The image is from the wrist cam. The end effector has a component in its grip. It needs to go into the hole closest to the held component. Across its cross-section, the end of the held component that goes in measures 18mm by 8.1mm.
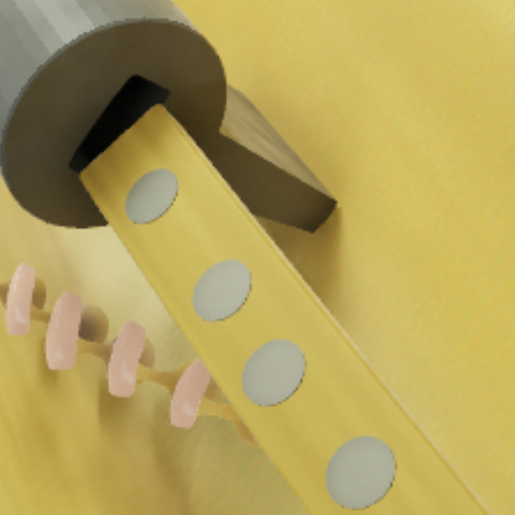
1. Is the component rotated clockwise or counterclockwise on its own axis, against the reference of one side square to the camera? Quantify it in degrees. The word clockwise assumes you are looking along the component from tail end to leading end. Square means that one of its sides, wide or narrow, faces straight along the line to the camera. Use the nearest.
8° counterclockwise

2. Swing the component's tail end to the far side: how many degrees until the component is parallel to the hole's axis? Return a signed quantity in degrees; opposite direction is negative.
2

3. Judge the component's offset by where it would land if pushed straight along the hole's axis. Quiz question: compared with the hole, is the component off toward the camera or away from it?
Away from it

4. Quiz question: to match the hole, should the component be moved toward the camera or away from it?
Toward it

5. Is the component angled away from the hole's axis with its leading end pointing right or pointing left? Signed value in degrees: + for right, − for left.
0

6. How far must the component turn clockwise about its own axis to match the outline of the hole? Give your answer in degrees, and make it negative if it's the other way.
-16

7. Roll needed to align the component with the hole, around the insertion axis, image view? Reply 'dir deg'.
ccw 16
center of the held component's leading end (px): [128, 149]
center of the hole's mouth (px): [118, 128]
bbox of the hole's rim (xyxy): [64, 72, 172, 183]
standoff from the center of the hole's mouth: 2 mm
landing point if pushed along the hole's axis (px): [123, 142]
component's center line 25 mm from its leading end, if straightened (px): [192, 237]
